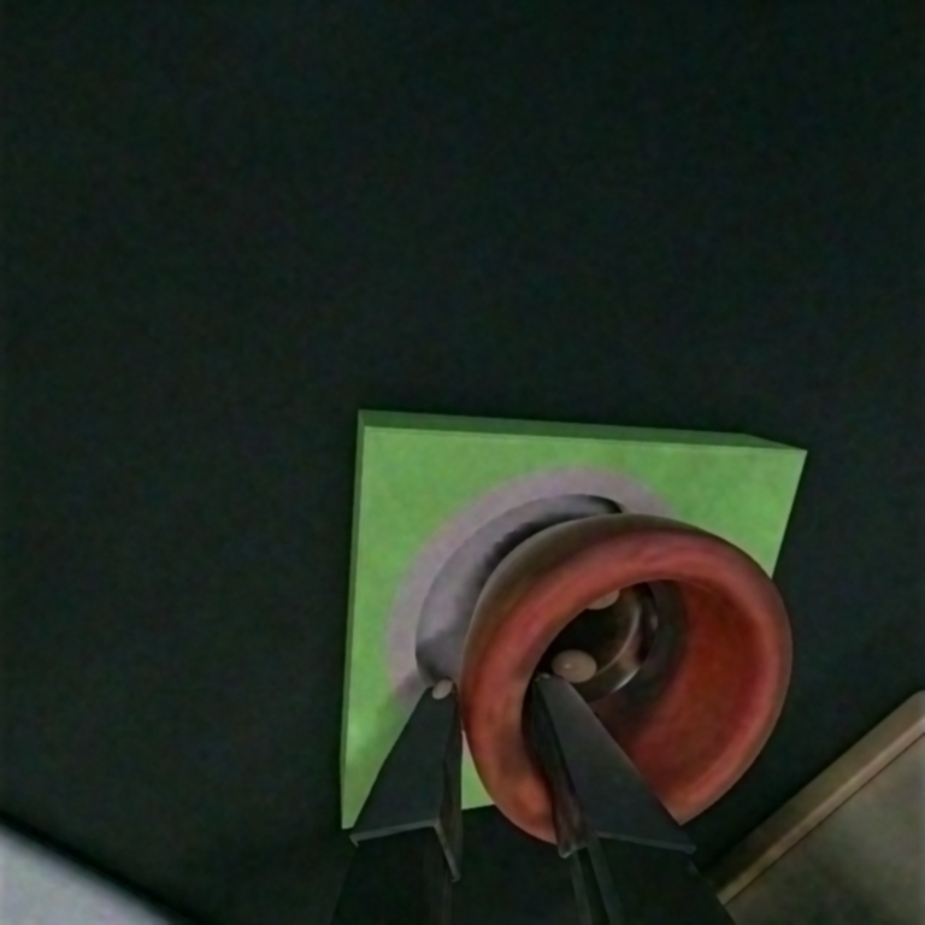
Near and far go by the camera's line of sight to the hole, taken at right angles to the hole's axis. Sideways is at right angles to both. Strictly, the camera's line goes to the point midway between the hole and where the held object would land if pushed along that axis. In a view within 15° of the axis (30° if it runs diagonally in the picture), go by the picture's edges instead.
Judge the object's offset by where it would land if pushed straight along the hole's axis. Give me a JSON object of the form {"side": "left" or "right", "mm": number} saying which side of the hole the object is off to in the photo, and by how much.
{"side": "right", "mm": 5.0}
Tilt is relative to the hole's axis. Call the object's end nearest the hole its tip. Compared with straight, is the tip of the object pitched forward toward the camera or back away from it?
The tip is pitched back away from the camera.
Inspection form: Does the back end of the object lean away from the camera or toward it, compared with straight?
The back end leans 3° toward the camera.
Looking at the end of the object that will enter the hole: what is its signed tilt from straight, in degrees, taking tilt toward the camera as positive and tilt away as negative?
-3°
